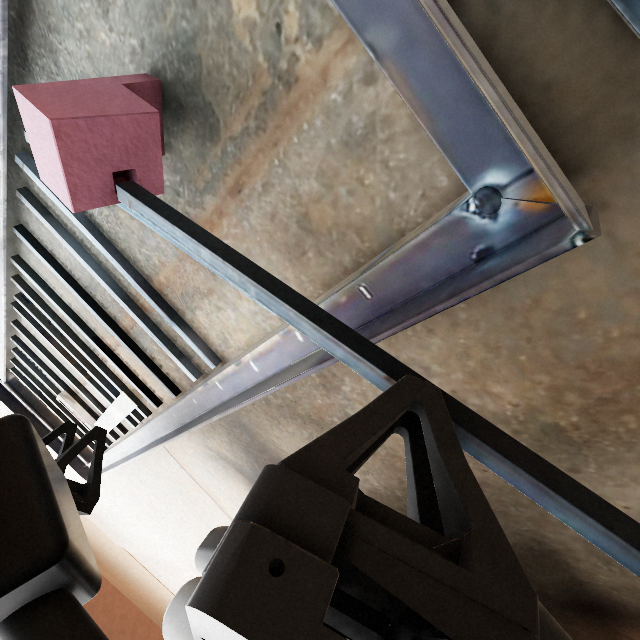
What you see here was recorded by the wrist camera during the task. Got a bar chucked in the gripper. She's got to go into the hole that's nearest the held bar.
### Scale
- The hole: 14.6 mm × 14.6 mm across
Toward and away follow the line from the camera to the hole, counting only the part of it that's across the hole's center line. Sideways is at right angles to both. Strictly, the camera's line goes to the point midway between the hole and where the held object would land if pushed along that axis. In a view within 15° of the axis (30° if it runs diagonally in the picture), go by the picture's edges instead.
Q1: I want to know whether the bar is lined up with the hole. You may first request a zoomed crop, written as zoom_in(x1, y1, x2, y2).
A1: zoom_in(80, 120, 180, 220)
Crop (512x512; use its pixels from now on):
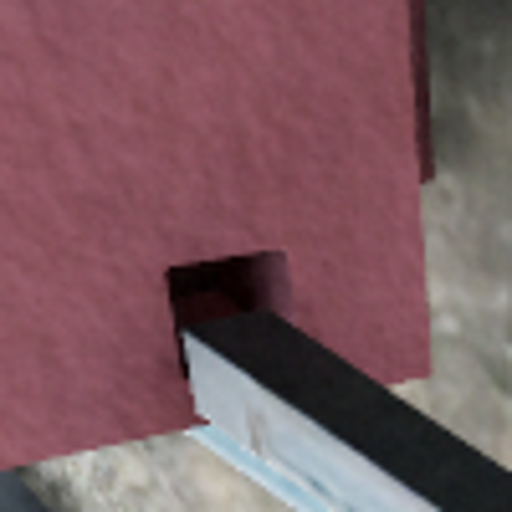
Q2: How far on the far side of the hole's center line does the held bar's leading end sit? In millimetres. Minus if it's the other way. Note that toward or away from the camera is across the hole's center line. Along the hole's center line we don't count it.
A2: -1.7
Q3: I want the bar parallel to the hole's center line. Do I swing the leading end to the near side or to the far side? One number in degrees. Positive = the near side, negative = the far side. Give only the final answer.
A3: 0
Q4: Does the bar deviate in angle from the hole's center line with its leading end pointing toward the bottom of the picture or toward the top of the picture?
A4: Down
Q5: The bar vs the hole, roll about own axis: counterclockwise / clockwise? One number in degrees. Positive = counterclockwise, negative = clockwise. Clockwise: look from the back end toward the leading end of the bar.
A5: 0
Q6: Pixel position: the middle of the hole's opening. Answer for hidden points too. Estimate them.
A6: [234, 315]
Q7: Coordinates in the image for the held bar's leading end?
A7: [232, 359]
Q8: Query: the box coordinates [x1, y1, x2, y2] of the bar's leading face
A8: [178, 304, 282, 414]
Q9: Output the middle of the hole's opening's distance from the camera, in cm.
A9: 27.2 cm
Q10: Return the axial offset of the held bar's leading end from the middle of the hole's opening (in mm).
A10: 7.1 mm
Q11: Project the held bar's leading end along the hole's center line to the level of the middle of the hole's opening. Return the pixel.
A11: [200, 331]
